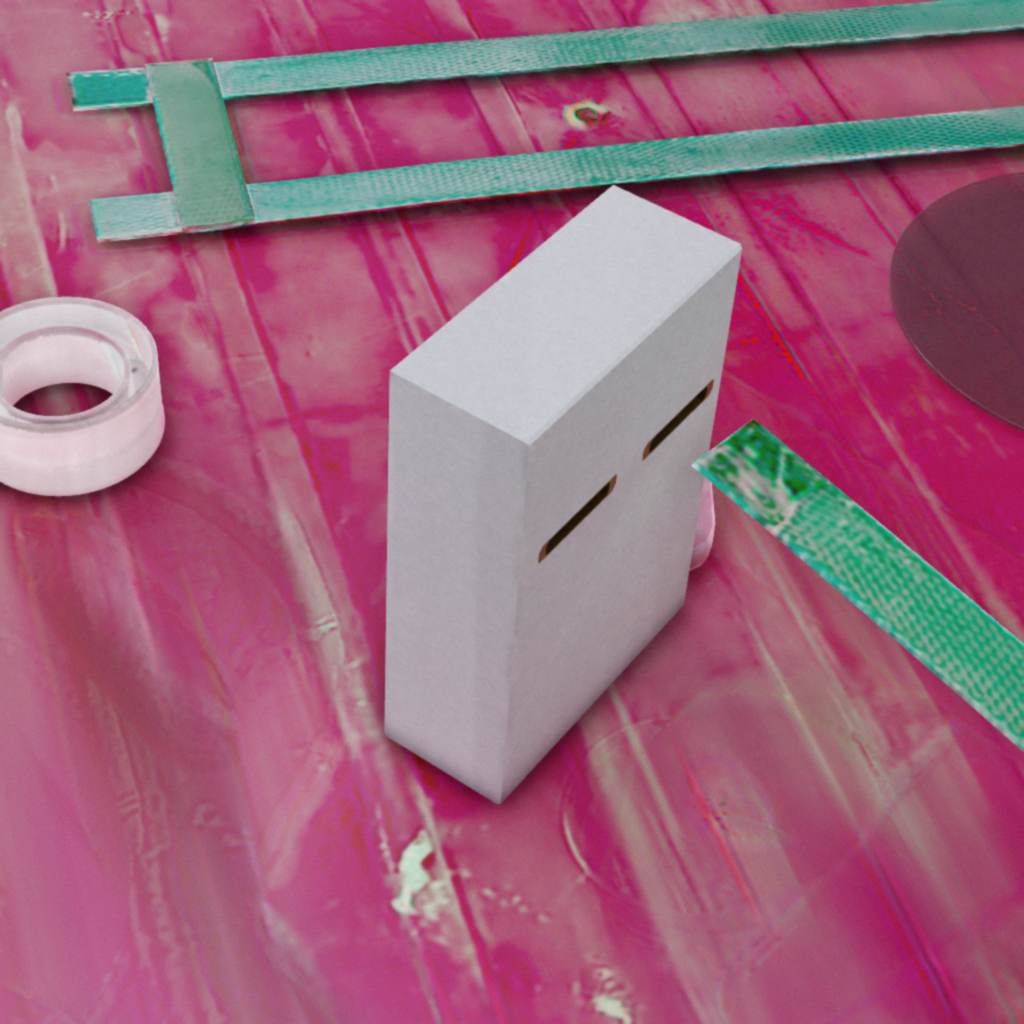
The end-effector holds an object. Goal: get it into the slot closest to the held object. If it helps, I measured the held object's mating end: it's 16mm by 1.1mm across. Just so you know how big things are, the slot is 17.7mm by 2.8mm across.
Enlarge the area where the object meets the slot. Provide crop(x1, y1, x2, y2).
crop(474, 210, 1024, 760)
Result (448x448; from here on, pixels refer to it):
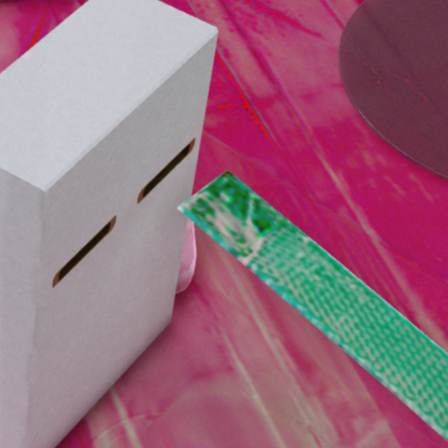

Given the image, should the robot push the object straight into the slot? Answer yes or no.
No. Tilt the object's tail end 14° toward the top of the picture and 2° to the near side, pivoting on its leading end. Twist it 3° clockwise, as seen from its tail end. Then push it straight in.
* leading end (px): [202, 188]
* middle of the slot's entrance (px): [166, 170]
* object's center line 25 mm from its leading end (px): [294, 270]
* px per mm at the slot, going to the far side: 1.7
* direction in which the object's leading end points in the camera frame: [-0.69, -0.65, 0.31]
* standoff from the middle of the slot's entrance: 8.7 mm
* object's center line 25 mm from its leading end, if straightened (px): [311, 243]
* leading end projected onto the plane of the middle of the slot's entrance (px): [166, 170]
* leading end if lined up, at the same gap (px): [202, 188]
